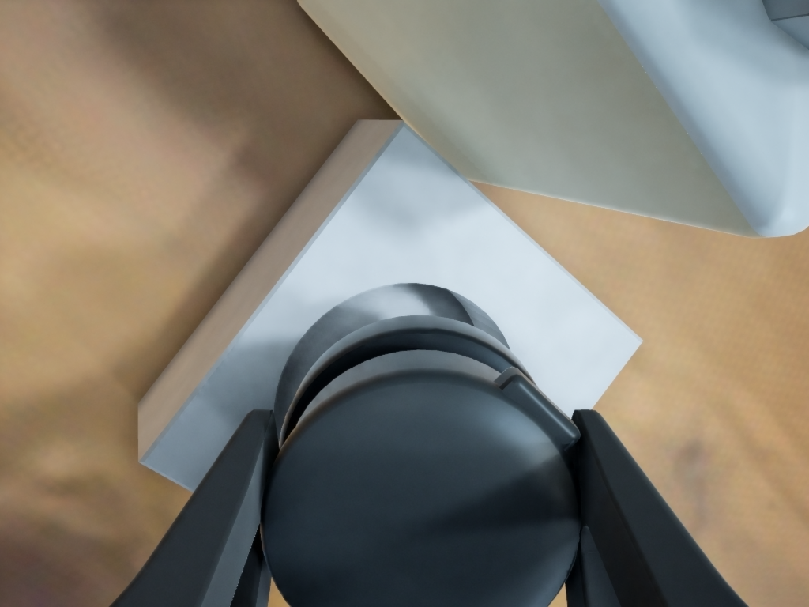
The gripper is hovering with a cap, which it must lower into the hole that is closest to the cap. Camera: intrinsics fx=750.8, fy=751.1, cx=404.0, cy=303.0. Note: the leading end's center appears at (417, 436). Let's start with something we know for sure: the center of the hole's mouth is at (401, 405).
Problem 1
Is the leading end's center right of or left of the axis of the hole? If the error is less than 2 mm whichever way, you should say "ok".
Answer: ok
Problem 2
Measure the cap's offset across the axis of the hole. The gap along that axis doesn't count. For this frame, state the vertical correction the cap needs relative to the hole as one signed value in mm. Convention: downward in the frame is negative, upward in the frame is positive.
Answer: +3.5 mm
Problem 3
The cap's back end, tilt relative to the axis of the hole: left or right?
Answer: Left
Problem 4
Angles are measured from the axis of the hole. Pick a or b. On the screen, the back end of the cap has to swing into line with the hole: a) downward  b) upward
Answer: a
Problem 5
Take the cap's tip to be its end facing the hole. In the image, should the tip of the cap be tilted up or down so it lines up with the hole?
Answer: up
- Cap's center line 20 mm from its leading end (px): (425, 486)
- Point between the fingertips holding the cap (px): (420, 435)
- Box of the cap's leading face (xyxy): [287, 313, 544, 551]
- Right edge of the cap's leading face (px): (544, 432)
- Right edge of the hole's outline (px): (516, 390)
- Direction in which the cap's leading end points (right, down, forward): [-0.05, -0.19, 0.98]
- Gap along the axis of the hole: 6.4 mm
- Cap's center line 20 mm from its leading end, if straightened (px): (463, 488)
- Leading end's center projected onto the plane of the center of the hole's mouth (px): (405, 422)
